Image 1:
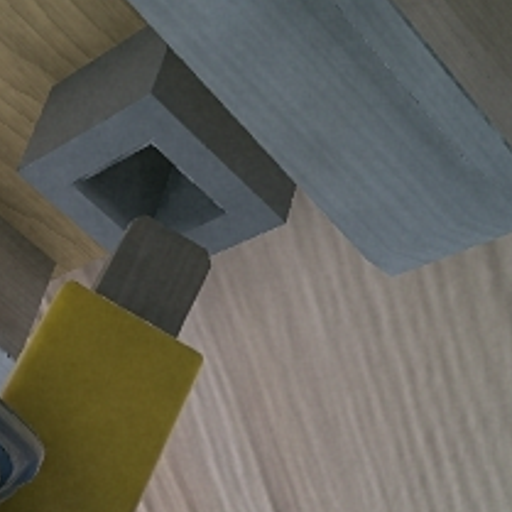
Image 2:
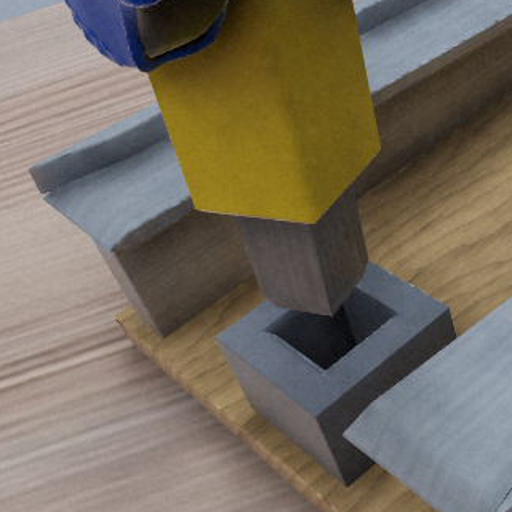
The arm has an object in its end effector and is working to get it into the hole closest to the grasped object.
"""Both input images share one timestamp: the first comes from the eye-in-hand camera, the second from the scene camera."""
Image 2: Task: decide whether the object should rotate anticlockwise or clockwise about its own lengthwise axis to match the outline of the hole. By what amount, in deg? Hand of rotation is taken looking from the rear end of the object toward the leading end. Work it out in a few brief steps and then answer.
Across its leading end, its midline runs from [289, 288] to [351, 298]
Matched to the hole, that would run from [299, 280] to [342, 306]
So it's rolled about 24° anticlockwise
Final answer: clockwise, 24°
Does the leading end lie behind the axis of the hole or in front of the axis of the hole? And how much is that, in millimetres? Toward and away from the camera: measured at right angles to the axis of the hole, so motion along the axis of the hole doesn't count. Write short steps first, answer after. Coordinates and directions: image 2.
Image 2: leading end at [320, 293], hole at [329, 321]
Image 1: leading end at [163, 250], hole at [147, 198]
Let g be the gap along the axis, d the offset away from image 2's camera, and s the offset to the right in image 2
s ≈ 0.3 mm
In image 2 it looks 4.5 mm out along the axis: 0.76 g + 0.66 d = 4.5
In image 1 it looks 4.3 mm across the axis (right is positive): -0.84 d - 0.54 s = 4.3
Solving: g = 10.5 mm, d = -5.3 mm
Final answer: in front, 5.3 mm
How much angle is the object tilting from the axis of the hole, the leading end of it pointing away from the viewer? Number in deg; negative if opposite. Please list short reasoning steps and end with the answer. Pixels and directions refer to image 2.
If it were straight, the object would be seen about 51° from end-on
It's seen about 56° from end-on
Its rear end leans 56 - 51 = 5° away from the viewer, so its leading end points toward the viewer
Final answer: -5
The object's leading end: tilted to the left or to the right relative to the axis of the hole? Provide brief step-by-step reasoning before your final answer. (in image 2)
Leading end at [320, 293]
30 mm back along its center line: [269, 104]
If it were straight, that would be at [252, 118]
The difference has a component of 20.4 px to the right
At about 7.94 px/mm, that's 20.4 / 7.94 = 2.6 mm
Its rear end leans asin(2.6 / 30) = 5° that way, so its leading end points to the left
Final answer: left
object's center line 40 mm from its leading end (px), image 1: [47, 479]
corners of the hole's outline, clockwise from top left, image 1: [75, 184], [149, 144], [222, 212], [146, 247]
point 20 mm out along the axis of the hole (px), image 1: [109, 306]
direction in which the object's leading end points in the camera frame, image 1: [0.41, -0.76, 0.51]
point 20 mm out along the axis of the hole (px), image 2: [291, 224]
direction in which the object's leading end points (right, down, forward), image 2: [0.16, 0.76, 0.63]
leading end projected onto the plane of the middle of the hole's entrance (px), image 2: [339, 342]
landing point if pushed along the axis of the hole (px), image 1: [182, 194]
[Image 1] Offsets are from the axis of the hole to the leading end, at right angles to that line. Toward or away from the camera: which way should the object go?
Away from the camera
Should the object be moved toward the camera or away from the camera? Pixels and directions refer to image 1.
away from the camera
